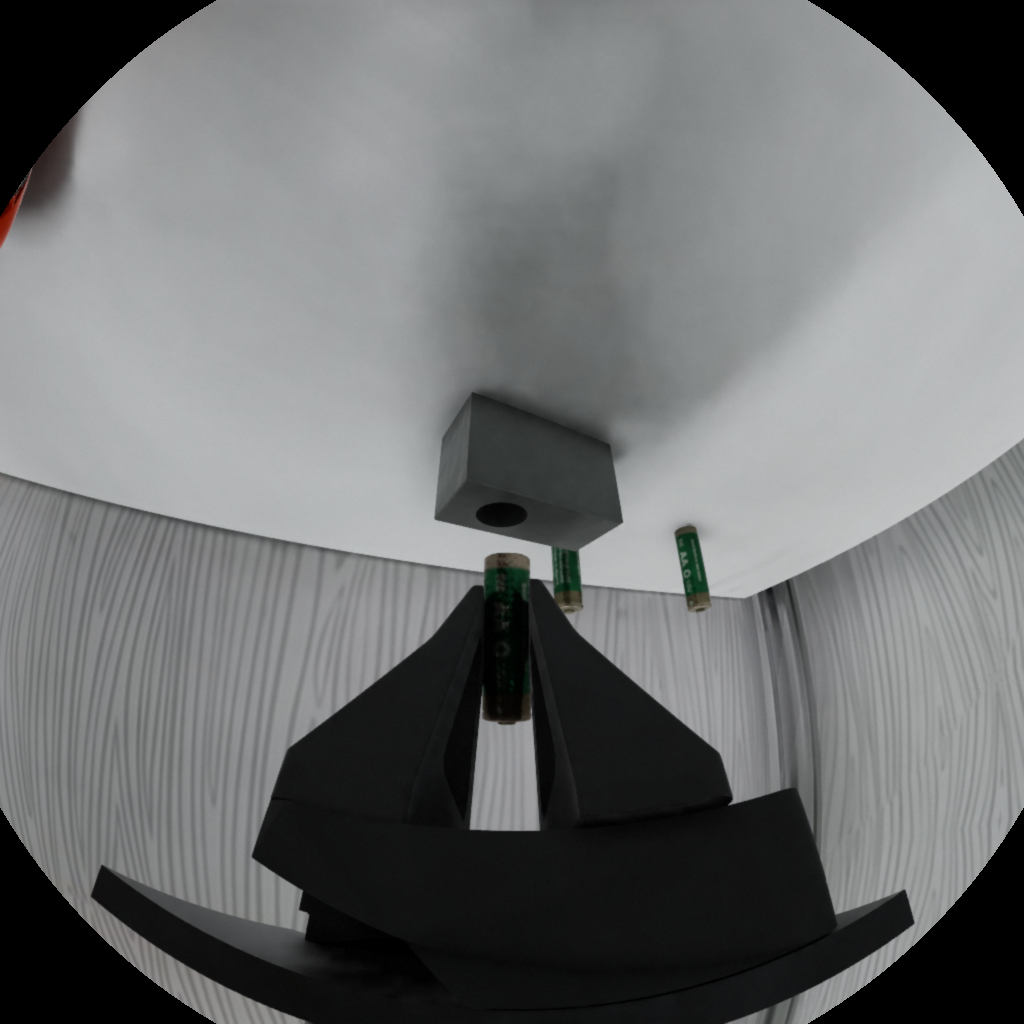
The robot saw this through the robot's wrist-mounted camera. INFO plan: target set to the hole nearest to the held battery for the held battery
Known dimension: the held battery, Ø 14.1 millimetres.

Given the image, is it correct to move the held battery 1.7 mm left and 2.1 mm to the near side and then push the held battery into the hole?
No. That move goes the wrong way. Swing the held battery's rear end 5.9° to the near side, pivoting on its leading end. Shift the held battery 1.7 mm left and 2.1 mm to the far side. Then push it straight in.
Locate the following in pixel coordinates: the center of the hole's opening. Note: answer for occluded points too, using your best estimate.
[501, 515]
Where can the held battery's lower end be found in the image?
[507, 557]
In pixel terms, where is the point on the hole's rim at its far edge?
[501, 527]
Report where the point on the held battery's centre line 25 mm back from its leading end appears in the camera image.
[506, 638]
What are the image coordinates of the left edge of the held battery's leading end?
[484, 557]
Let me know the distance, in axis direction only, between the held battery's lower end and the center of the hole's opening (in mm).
15.9 mm
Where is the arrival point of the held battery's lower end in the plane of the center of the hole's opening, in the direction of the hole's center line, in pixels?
[506, 512]
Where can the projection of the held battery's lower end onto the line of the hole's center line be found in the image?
[501, 560]
